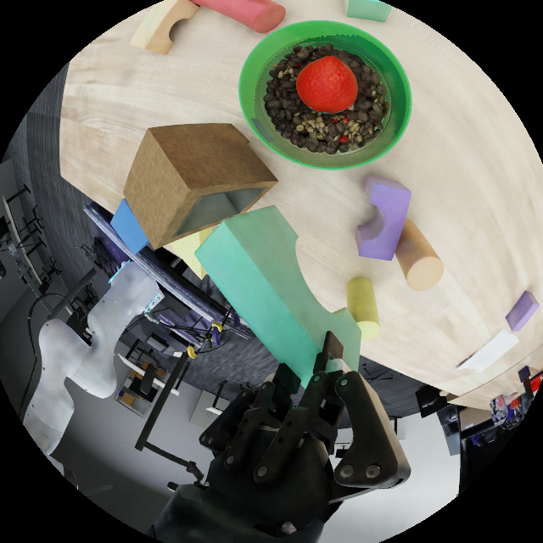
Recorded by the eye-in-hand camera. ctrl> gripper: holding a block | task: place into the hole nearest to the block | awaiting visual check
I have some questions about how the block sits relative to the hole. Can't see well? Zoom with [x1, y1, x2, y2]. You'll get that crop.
[120, 130, 370, 380]
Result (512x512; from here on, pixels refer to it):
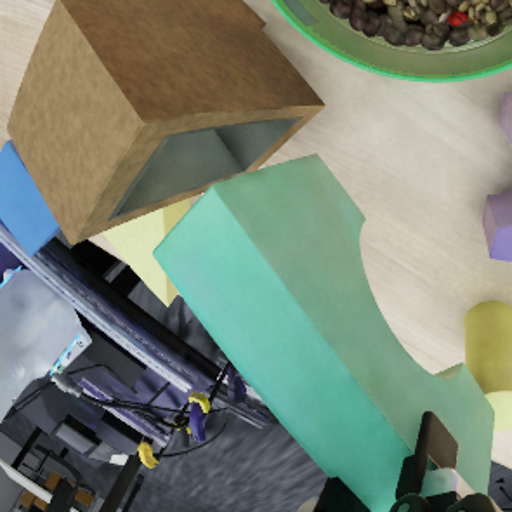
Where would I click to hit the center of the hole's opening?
(217, 158)
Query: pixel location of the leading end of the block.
(243, 193)
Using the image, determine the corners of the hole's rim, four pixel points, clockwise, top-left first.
(170, 136), (299, 118), (244, 171), (115, 216)
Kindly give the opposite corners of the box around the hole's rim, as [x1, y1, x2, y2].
[115, 118, 299, 216]
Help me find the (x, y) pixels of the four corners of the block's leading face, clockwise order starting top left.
(210, 184), (316, 151), (262, 199), (149, 252)
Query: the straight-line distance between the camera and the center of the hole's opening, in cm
15.7 cm
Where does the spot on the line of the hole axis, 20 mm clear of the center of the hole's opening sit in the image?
(248, 200)
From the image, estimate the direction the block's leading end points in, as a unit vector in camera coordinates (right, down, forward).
[-0.60, -0.80, -0.10]
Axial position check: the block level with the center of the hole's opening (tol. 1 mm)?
no
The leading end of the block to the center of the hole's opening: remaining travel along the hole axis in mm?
16.4 mm
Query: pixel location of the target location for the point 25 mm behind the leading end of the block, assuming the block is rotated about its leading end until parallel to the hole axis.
(282, 247)
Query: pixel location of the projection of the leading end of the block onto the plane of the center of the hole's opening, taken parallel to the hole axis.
(218, 160)
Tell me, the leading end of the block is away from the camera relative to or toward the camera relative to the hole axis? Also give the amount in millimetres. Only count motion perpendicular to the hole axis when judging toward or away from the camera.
Hard to tell from this view: somewhere between 0.0 mm and 10.0 mm away. A closer look or another angle would help.
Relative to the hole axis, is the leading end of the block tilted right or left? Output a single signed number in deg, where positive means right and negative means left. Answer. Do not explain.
-0.5
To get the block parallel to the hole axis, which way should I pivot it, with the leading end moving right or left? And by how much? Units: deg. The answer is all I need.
right, 0.5 deg
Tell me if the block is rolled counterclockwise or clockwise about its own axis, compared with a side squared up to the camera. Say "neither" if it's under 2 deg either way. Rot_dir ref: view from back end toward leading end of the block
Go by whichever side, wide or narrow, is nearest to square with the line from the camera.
counterclockwise
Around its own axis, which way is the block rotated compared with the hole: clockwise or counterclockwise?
clockwise
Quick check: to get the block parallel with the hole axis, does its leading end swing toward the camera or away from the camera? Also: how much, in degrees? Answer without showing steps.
away, 0.5 deg
